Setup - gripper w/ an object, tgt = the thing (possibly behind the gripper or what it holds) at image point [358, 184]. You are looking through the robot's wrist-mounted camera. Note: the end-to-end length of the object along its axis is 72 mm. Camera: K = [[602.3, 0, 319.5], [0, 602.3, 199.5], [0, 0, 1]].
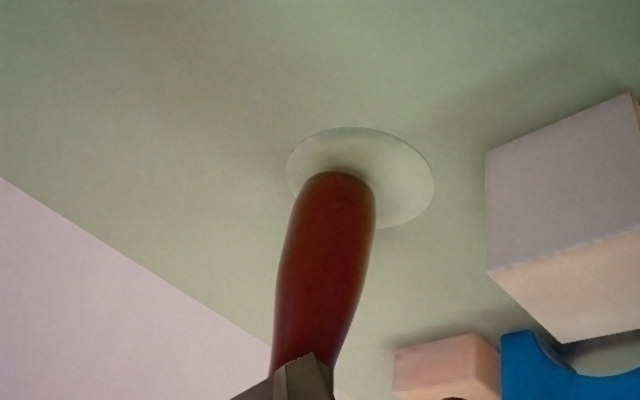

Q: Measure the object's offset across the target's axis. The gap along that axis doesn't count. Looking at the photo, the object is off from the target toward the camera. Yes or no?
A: No
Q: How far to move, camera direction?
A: 1.5 mm toward the camera.
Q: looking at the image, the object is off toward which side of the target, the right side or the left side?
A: the left side
